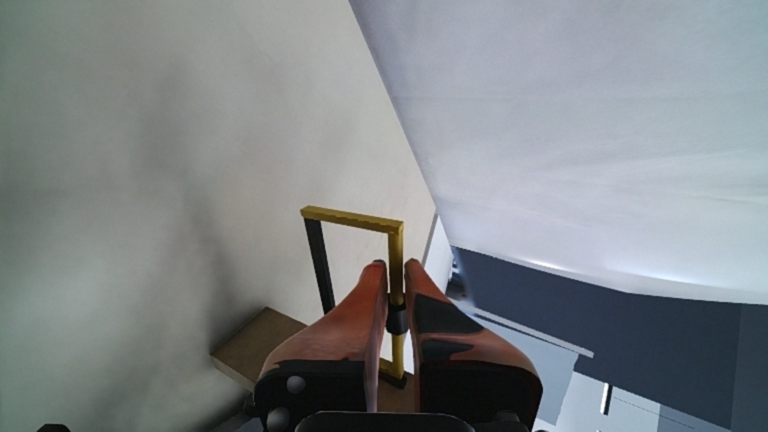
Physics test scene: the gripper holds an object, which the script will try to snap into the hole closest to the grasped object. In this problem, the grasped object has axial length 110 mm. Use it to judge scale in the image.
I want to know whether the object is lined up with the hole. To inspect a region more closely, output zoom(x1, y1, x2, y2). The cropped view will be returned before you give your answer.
zoom(220, 132, 520, 432)
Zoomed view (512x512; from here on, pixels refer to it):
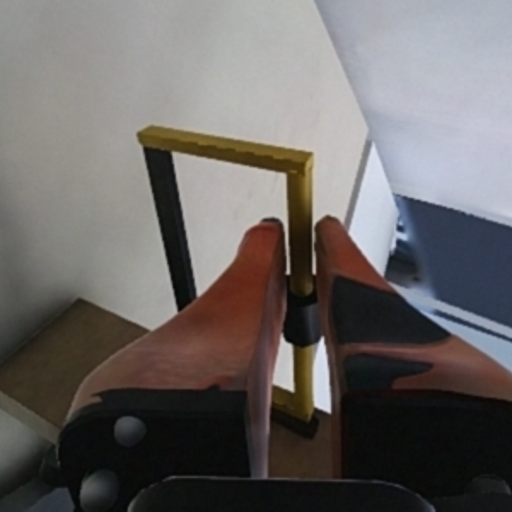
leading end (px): (246, 387)
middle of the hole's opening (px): (249, 397)
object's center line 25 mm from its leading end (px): (241, 345)
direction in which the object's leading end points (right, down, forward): [0.04, 0.89, 0.45]
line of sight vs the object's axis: 33 deg
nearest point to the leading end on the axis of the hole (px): (249, 393)
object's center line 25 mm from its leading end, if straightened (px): (247, 344)
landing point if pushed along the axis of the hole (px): (246, 391)
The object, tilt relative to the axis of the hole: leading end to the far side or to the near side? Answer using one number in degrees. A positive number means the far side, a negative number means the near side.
1
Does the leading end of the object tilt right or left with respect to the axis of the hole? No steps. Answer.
right
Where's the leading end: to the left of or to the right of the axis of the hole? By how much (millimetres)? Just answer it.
left, 1.0 mm
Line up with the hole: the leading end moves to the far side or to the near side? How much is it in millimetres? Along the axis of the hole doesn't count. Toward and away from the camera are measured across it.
near side, 2.3 mm
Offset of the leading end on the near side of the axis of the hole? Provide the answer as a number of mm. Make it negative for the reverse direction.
-2.3
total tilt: 5 deg
